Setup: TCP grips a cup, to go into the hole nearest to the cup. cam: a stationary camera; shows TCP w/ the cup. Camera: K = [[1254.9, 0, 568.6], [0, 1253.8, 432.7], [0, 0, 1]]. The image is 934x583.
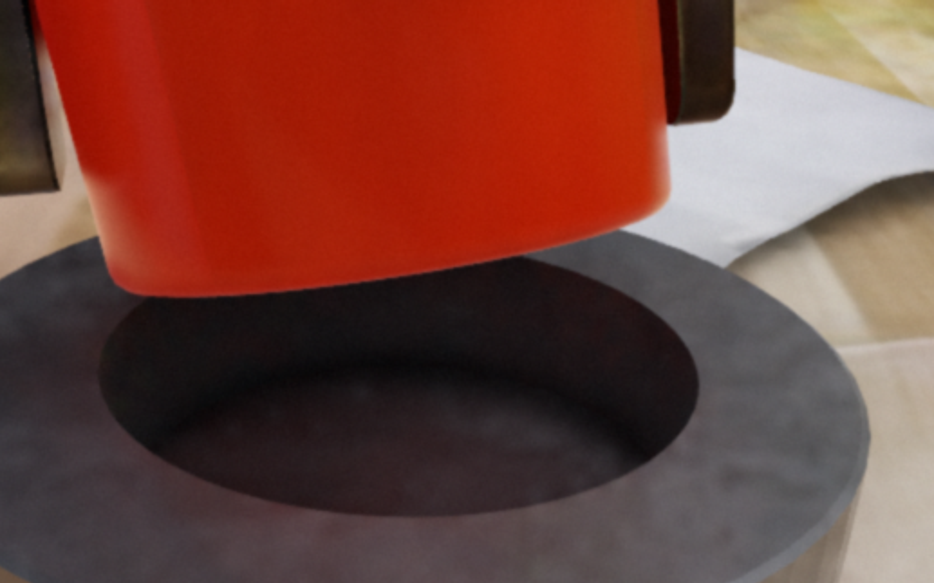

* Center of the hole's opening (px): [408, 352]
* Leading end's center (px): [399, 242]
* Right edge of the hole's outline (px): [693, 360]
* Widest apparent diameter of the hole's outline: 600 px
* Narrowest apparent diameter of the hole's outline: 275 px
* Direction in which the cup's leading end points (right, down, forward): [0.13, 0.95, 0.27]
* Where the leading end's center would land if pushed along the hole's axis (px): [397, 335]
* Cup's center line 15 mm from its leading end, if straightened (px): [401, 105]
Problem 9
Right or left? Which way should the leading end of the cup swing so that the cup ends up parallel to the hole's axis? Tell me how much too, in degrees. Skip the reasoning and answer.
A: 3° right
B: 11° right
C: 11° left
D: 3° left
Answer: C
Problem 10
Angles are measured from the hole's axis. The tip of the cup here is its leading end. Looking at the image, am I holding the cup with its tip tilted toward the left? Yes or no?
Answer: No
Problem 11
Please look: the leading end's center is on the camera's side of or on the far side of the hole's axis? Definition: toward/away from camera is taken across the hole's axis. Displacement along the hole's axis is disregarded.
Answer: Far side
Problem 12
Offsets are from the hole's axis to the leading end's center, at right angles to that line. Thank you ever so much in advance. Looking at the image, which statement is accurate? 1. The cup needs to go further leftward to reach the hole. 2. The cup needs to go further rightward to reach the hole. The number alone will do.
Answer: 2
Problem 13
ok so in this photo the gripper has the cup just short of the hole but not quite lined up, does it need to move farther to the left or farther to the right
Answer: farther to the right
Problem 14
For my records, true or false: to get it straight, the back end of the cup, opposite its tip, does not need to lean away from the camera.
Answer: True
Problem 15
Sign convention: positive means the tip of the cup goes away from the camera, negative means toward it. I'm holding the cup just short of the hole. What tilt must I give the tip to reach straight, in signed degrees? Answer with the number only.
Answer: 16
